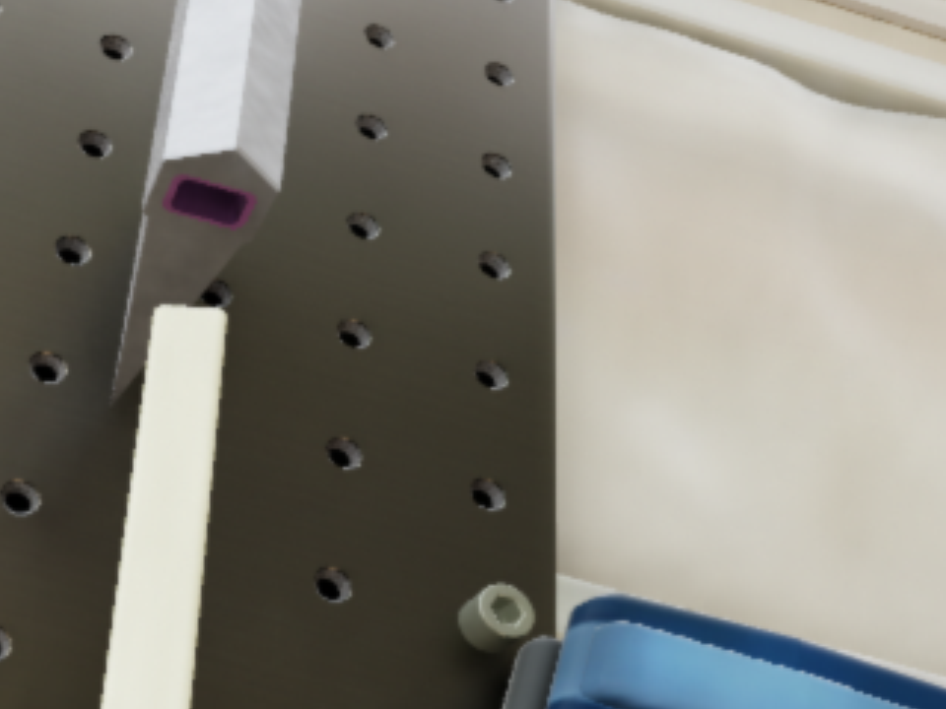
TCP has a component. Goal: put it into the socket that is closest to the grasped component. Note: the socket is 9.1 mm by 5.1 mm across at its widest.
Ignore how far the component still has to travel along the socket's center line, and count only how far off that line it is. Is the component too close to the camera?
Yes.
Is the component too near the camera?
Yes
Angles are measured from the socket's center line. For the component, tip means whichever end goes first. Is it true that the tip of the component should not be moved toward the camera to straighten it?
No
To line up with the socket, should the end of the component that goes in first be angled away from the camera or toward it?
toward
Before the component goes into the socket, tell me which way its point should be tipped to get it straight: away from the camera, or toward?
Toward
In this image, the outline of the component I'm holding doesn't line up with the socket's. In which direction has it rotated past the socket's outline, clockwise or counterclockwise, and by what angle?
Counterclockwise, 15°.
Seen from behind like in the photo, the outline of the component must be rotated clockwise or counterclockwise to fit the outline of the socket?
clockwise
